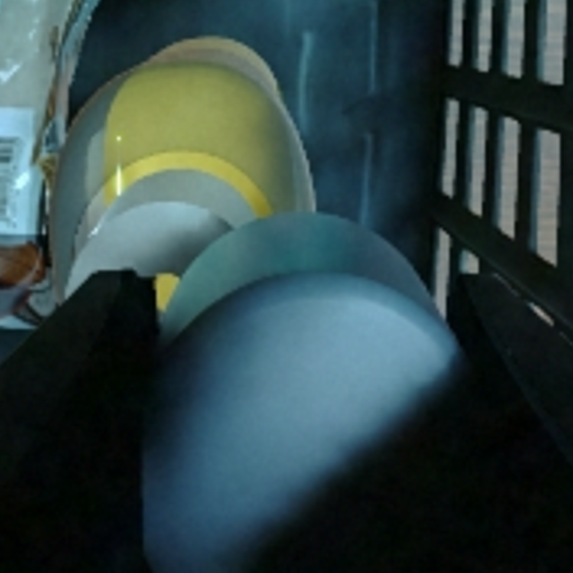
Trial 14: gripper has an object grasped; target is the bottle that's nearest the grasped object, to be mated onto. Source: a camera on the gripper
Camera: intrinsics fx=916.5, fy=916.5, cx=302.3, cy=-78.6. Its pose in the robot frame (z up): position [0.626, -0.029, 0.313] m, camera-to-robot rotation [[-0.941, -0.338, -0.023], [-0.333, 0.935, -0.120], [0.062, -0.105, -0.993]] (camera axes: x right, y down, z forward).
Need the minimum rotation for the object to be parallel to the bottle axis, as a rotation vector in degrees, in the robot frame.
[-1, -1, 0]

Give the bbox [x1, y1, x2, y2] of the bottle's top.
[62, 202, 265, 411]

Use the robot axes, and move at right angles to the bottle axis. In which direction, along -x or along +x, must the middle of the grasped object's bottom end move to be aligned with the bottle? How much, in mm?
15.8 mm +x

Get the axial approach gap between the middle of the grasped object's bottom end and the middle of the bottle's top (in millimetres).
18.9

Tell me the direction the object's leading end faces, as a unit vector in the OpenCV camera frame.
[-0.05, 0.12, 0.99]

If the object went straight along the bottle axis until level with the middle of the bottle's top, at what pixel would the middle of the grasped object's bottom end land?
(291, 307)

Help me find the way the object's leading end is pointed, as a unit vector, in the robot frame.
[-0.02, 0.01, -1.00]

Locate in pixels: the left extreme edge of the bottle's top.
(62, 302)

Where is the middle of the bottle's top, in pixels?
(164, 305)

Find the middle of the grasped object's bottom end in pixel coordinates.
(300, 360)

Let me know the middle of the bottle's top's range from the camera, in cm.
13.1 cm

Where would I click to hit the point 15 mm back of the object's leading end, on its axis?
(307, 416)

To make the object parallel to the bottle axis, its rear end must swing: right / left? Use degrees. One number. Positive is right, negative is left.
1
